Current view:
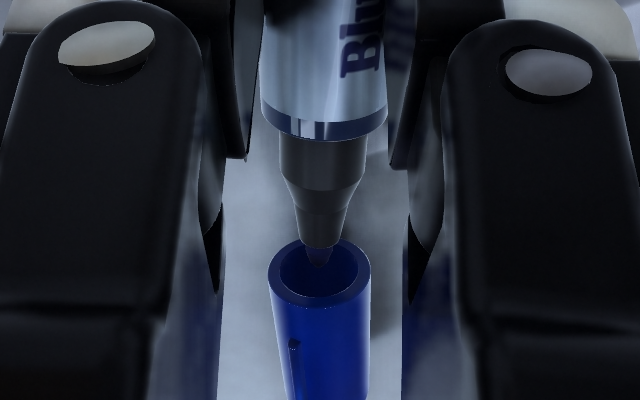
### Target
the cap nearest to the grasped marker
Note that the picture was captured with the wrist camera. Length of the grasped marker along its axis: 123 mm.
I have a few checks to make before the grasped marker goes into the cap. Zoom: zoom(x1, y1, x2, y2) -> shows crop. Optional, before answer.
zoom(210, 110, 450, 350)
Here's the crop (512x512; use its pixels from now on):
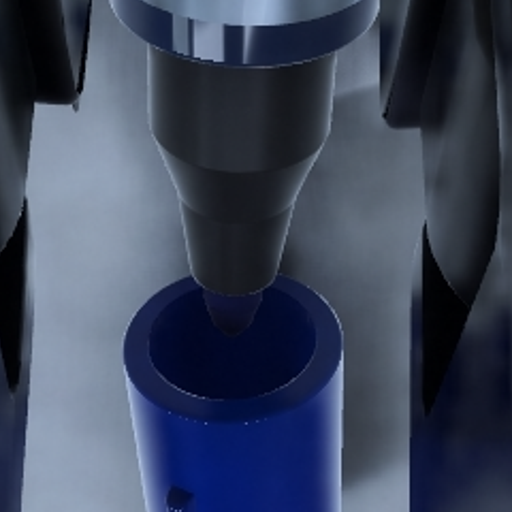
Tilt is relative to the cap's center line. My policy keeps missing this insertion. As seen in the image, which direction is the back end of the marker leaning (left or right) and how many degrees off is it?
Right, 4.6 degrees
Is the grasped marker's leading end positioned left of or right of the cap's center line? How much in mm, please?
0 mm
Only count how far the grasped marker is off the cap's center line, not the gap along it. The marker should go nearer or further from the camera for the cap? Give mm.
Nearer, 1 mm.
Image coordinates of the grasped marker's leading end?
(231, 332)
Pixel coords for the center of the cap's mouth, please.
(232, 338)
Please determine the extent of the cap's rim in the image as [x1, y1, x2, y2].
[147, 282, 316, 399]
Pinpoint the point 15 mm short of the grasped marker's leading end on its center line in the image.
(237, 184)
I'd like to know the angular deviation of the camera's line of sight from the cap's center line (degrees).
46.1
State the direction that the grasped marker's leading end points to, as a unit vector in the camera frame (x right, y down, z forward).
[-0.03, 0.79, 0.61]
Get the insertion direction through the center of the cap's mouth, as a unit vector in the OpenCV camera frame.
[0.05, 0.79, 0.61]
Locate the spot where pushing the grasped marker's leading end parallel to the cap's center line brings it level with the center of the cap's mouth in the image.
(231, 332)
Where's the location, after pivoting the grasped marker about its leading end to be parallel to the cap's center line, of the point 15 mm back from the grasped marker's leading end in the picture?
(221, 185)
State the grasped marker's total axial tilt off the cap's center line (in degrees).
4.6
